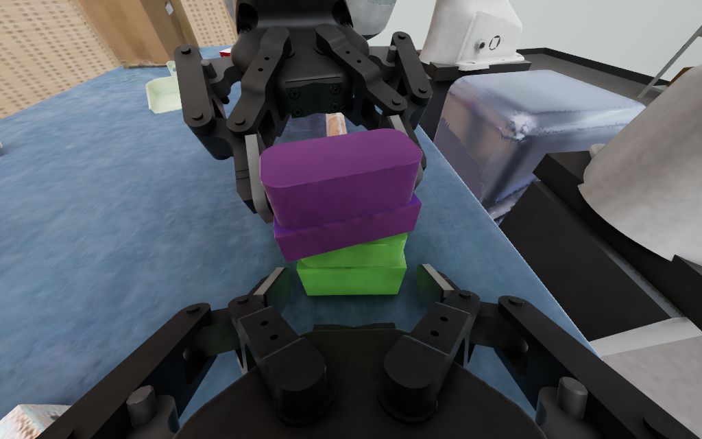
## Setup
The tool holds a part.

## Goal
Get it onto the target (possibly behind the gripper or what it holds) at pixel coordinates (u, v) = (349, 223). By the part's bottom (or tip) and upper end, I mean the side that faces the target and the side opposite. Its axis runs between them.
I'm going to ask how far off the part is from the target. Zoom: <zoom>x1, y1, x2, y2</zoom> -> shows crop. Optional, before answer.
<zoom>220, 60, 450, 290</zoom>
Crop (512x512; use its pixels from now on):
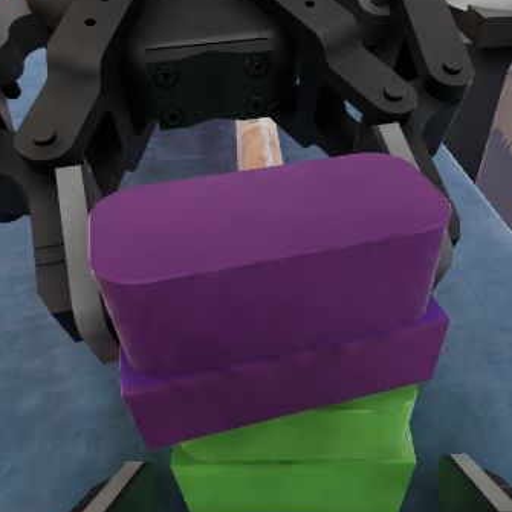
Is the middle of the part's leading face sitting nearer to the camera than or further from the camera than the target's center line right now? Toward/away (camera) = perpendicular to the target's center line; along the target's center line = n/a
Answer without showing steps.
nearer
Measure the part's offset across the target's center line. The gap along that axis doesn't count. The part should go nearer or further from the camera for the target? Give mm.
Further, 2 mm.
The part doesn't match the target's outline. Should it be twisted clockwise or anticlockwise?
clockwise
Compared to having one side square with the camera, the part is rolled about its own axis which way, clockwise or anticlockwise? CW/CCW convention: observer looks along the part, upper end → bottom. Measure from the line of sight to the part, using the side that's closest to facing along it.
anticlockwise
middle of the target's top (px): (288, 363)
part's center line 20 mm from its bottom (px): (276, 298)
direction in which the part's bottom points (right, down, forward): [0.02, 0.68, 0.73]
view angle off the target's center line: 41°
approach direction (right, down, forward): [0.02, 0.66, 0.75]
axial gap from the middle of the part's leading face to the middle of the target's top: 3 mm
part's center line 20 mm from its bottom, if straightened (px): (275, 300)
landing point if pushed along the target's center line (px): (280, 370)
